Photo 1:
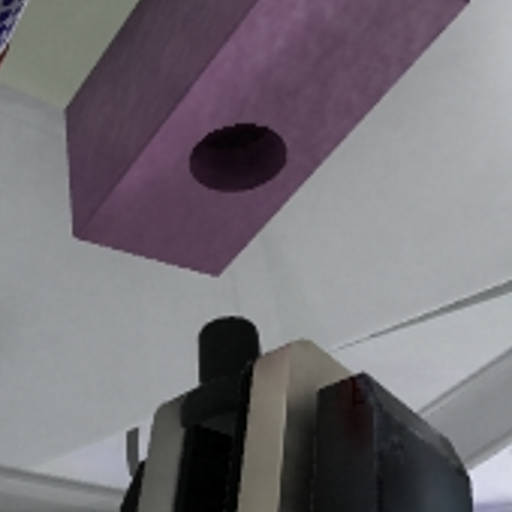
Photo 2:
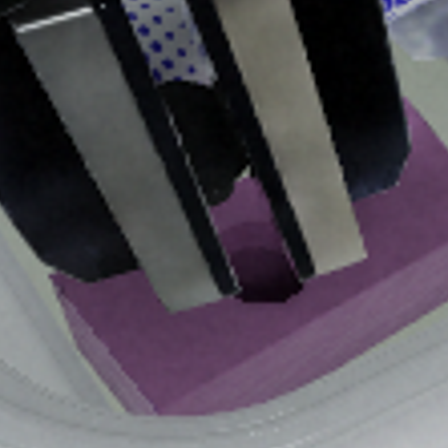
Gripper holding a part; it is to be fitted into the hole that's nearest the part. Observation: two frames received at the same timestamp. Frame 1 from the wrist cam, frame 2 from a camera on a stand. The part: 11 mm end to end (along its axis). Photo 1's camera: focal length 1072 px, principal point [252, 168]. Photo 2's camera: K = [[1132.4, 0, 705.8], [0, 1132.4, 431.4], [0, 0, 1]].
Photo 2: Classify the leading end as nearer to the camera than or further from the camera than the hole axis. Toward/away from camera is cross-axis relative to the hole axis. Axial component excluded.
nearer
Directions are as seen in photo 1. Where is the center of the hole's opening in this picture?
[238, 159]
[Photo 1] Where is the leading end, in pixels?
[227, 328]
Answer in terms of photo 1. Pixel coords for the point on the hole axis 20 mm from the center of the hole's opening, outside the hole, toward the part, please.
[269, 304]
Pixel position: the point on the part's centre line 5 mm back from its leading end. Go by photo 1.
[231, 373]
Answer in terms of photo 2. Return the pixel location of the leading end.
[204, 184]
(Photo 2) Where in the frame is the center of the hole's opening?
[259, 262]
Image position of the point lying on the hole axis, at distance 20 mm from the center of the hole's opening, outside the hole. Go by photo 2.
[258, 175]
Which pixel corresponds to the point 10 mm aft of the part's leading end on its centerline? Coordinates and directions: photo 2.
[188, 134]
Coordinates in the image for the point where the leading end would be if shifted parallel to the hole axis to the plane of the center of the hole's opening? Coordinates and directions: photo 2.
[212, 271]
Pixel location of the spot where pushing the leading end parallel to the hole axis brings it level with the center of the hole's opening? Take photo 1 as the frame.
[201, 183]
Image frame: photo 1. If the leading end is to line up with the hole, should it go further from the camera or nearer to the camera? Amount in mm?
nearer, 2.7 mm
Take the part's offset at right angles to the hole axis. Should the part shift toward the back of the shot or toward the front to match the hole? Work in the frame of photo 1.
Toward the front
